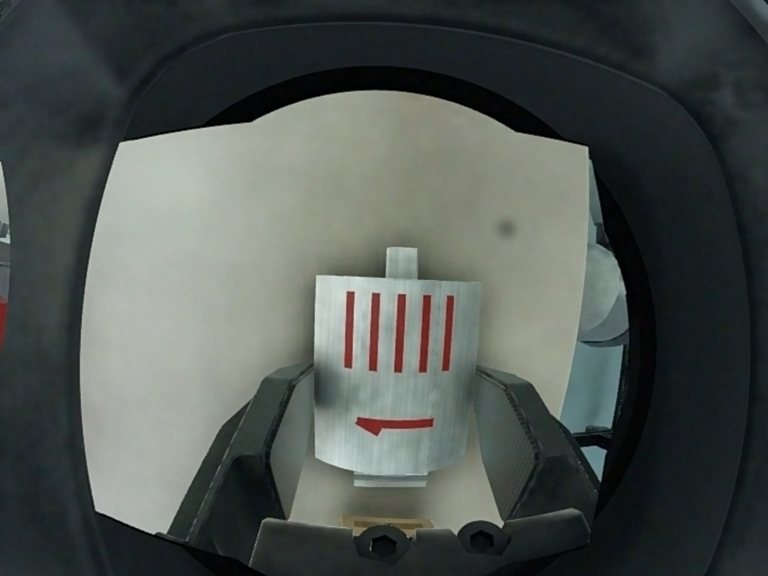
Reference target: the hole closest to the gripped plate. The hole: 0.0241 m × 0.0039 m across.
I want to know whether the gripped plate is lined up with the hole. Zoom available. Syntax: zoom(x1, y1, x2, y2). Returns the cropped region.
zoom(200, 226, 550, 576)
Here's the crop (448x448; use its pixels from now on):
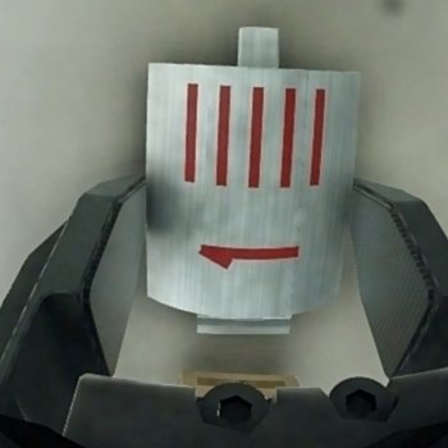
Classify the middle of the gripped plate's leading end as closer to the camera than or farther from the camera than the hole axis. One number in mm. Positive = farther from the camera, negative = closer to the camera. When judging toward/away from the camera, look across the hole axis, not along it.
0.2
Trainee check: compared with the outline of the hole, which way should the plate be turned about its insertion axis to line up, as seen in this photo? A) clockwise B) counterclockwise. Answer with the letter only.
B
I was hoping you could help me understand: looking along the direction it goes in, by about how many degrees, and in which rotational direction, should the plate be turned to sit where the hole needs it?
4.2° counterclockwise
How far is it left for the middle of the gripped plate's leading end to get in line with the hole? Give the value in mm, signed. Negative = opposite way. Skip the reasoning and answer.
-2.4
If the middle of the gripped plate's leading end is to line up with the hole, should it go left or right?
Right
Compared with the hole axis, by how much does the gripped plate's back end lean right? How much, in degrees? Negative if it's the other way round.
-5.0
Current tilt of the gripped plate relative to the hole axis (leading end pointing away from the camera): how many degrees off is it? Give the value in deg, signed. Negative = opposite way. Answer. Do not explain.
7.8
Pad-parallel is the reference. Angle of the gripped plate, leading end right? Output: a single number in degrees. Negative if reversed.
-0.3
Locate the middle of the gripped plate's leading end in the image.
(243, 330)
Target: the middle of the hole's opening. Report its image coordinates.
(242, 383)
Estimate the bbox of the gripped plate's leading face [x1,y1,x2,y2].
[196, 326, 289, 334]
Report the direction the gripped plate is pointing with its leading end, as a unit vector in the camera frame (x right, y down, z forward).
[-0.04, 1.00, 0.03]
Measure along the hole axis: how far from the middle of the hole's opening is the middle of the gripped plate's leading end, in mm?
17.3 mm
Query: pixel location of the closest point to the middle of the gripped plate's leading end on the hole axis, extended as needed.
(252, 332)
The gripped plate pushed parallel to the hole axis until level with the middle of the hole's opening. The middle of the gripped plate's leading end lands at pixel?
(233, 381)
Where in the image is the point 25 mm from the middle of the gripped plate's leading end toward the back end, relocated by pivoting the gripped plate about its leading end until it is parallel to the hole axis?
(258, 244)
